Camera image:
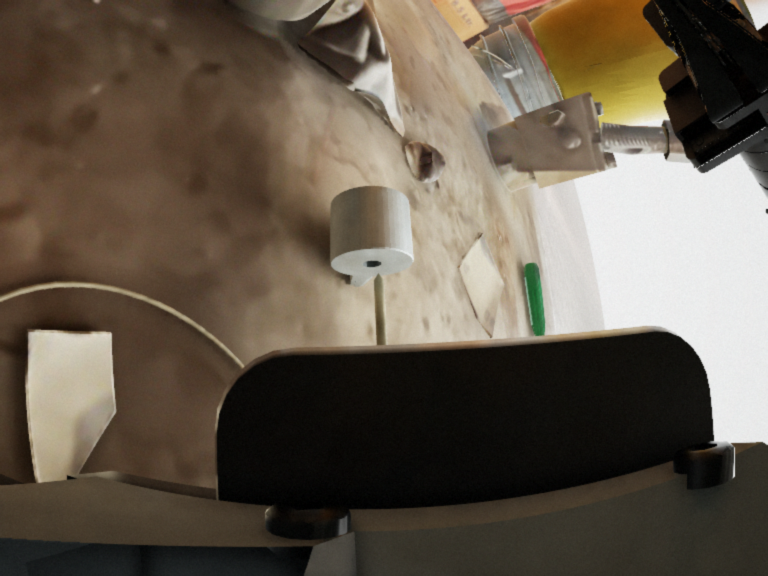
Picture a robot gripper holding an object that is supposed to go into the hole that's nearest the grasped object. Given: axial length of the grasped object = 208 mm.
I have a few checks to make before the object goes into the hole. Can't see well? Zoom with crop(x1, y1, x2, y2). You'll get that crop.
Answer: crop(320, 250, 420, 350)
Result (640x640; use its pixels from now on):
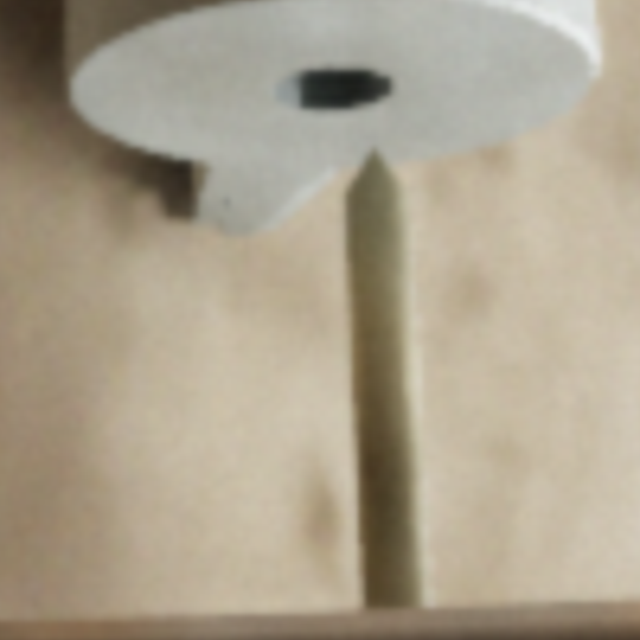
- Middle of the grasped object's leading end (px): (374, 146)
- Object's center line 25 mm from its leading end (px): (395, 571)
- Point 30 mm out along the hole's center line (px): (354, 600)
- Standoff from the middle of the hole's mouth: 0.0036 m
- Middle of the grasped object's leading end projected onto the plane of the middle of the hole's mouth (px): (372, 88)
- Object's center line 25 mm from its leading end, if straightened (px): (394, 573)
